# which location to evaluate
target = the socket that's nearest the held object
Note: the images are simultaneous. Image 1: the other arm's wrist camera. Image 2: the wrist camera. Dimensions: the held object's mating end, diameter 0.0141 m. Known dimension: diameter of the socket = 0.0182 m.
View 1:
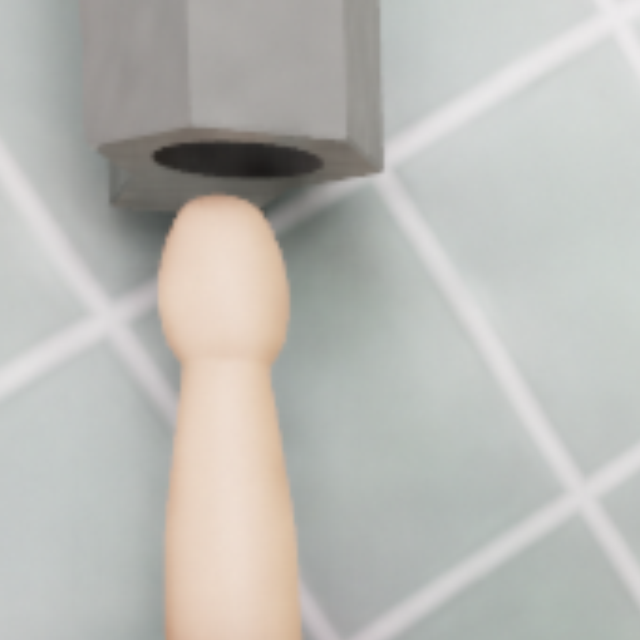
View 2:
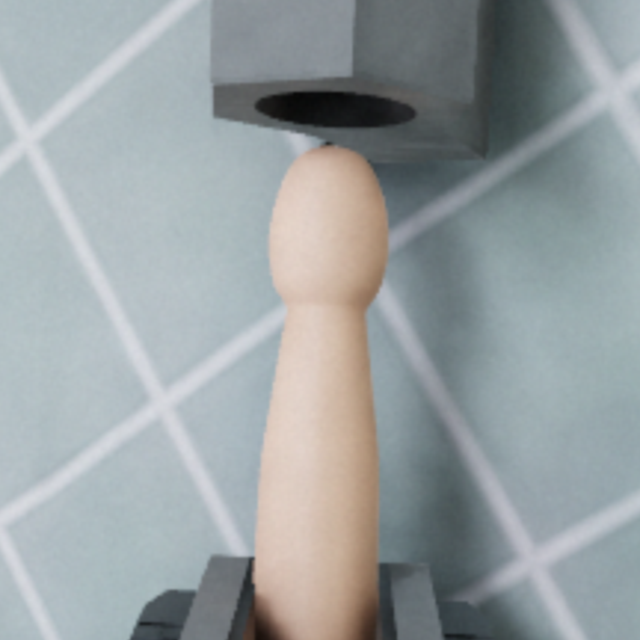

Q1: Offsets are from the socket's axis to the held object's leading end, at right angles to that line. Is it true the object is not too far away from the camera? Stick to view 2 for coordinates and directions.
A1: No
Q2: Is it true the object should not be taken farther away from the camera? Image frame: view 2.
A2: Yes
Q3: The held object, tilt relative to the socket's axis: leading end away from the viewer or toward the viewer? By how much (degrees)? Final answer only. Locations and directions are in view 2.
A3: 0 degrees
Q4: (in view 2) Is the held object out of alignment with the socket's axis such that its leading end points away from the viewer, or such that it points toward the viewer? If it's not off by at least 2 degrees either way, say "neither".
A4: neither
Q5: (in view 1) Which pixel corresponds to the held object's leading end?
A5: (221, 197)
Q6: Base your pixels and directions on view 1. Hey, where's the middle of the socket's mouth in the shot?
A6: (238, 160)
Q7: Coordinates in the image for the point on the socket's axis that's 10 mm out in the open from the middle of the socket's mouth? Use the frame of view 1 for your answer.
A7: (241, 255)
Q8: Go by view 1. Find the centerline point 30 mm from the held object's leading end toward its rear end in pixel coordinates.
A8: (229, 476)
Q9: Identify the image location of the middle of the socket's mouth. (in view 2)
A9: (335, 110)
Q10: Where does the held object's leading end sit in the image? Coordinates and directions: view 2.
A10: (332, 148)
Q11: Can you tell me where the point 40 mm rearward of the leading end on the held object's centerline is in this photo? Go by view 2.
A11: (319, 494)
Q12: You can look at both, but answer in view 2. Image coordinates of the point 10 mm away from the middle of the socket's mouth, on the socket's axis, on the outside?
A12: (331, 202)
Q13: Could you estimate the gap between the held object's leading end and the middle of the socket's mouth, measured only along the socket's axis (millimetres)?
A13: 3.5 mm
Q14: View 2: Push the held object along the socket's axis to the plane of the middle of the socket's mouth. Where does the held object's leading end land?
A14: (334, 116)
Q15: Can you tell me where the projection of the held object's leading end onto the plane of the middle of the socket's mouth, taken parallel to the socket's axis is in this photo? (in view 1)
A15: (220, 164)
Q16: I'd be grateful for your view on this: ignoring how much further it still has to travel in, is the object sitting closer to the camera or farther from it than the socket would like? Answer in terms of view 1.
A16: farther
